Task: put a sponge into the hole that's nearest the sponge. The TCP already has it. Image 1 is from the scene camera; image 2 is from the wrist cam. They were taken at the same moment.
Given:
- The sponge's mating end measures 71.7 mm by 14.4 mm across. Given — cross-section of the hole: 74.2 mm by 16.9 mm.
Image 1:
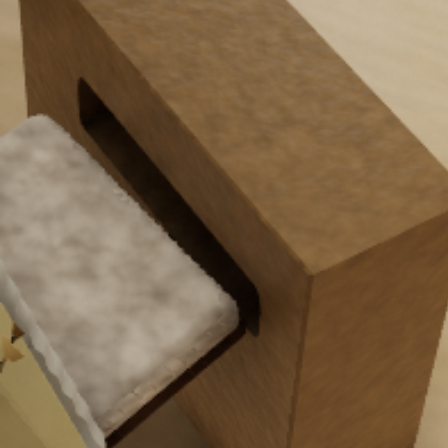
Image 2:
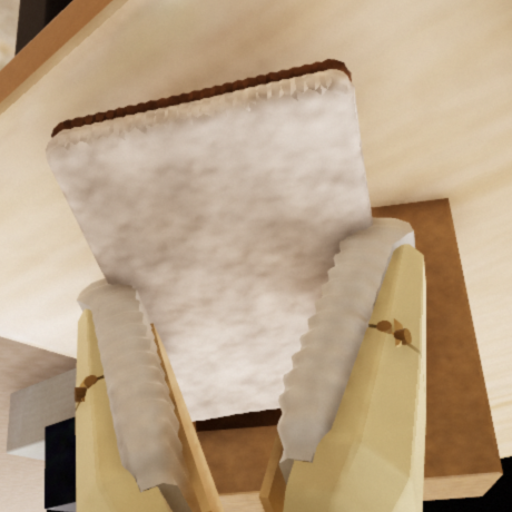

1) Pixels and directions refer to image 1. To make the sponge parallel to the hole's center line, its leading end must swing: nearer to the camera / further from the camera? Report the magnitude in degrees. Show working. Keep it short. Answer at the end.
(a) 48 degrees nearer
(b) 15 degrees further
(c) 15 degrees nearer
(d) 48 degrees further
If it were straight, the sponge would be seen about 71° from end-on
It's seen about 86° from end-on
Its back end leans 86 - 71 = 15° further from the camera, so its leading end points nearer to the camera
Answer: b

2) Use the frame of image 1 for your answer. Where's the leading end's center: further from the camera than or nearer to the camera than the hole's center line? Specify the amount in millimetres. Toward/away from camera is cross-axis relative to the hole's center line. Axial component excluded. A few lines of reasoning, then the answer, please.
Image 1: leading end at (147, 212), hole at (165, 203)
Image 2: leading end at (282, 395), hole at (285, 399)
Let g be the gap along the axis, d the offset away from image 1's camera, and s the offset downward in image 1
s ≈ 0.3 mm
In image 1 it looks 4.0 mm out along the axis: 0.94 g + 0.34 d = 4.0
In image 2 it looks -0.3 mm across the axis (right is positive): 0.75 d - 0.67 s = -0.3
Solving: g = 4.3 mm, d = -0.1 mm
Answer: 0.1 mm nearer

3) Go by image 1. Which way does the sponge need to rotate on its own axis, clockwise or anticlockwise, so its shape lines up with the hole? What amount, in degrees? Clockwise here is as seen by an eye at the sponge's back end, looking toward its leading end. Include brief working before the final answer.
Across its leading end, its midline runs from (56, 121) to (246, 309)
Matched to the hole, that would run from (54, 119) to (247, 311)
So it's rolled about 1° anticlockwise
Answer: 1 degree clockwise

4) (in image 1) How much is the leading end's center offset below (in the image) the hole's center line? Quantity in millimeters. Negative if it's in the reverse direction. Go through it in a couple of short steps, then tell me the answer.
Leading end at (147, 212), hole at (165, 203)
Gap along the axis ≈ 4.3 mm
Pushed straight in, it lands at (166, 204)
Its miss has a component of 1.5 px toward the bottom of the picture
Scale that way ≈ 4.6 px/mm
Offset = 1.5 / 4.6 = 0.3 mm
Answer: 0.3

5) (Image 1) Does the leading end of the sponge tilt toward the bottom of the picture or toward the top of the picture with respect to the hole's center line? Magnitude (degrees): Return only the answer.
17 degrees up
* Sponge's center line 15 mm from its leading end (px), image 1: (89, 258)
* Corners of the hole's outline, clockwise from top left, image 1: (77, 70), (262, 293), (258, 342), (79, 122)
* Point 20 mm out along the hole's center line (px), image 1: (77, 239)
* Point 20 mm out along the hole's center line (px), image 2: (279, 380)
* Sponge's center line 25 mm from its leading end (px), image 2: (266, 344)
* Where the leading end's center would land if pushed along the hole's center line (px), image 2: (284, 399)

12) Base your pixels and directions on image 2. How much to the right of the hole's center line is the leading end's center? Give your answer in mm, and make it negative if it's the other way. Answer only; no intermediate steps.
-0.3
